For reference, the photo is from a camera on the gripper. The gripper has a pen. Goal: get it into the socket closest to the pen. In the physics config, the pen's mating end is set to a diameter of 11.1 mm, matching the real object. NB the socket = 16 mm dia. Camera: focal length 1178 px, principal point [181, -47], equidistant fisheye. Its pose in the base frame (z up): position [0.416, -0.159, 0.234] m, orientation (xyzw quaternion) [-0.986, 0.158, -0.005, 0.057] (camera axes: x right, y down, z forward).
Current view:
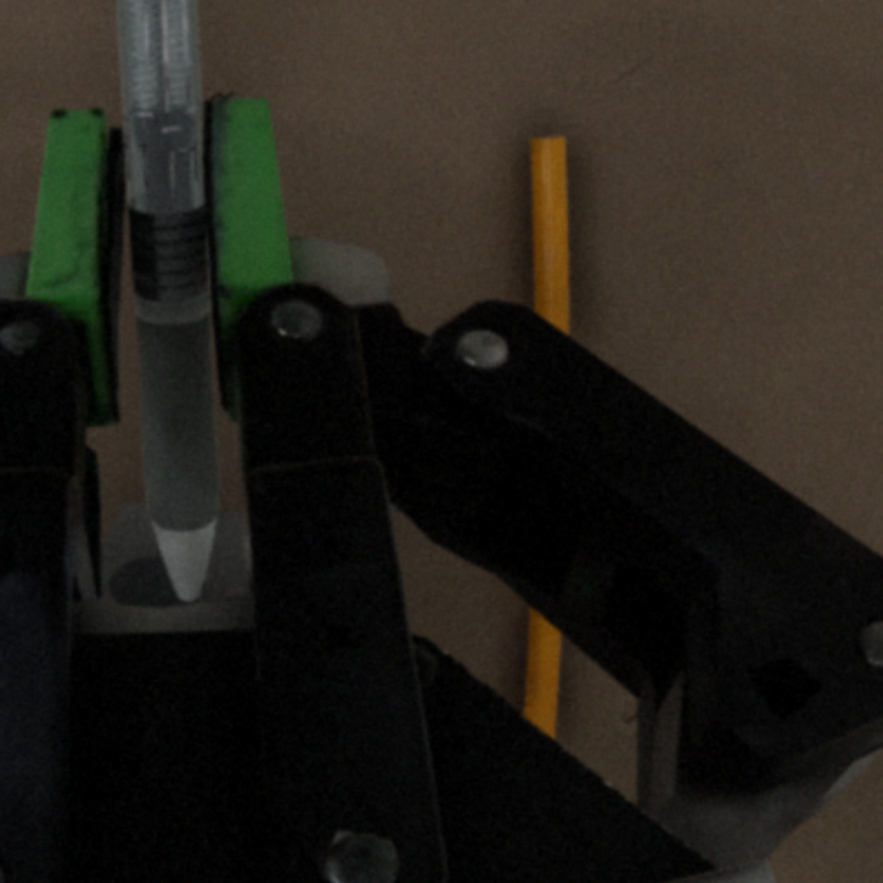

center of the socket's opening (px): [158, 583]
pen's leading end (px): [188, 595]
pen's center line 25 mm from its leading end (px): [181, 463]
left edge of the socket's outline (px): [107, 586]
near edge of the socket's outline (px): [160, 613]
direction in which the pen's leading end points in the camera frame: [0.05, 0.99, 0.12]
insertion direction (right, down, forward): [0.05, 0.99, 0.10]
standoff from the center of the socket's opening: 0.4 mm
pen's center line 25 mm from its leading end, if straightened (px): [179, 461]
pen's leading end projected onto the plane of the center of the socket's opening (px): [188, 597]

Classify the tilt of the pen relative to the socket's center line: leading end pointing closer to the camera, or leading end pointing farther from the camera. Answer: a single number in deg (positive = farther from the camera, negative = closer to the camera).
1

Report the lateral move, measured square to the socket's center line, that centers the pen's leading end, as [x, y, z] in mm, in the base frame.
[-4.3, 2.1, -4.1]

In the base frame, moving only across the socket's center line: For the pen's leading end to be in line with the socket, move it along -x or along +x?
-x

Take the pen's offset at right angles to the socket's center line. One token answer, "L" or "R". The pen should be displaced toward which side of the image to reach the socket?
L

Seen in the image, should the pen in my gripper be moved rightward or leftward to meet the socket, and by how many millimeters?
Leftward, 4.5 mm

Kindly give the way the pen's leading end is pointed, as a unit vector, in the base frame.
[-0.26, -0.94, -0.24]

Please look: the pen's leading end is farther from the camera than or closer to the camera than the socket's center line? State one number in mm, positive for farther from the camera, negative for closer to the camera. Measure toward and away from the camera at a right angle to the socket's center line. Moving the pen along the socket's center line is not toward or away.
-4.4

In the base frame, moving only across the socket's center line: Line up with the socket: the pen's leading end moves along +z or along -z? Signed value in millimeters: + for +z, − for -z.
-4.1
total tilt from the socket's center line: 1 degree
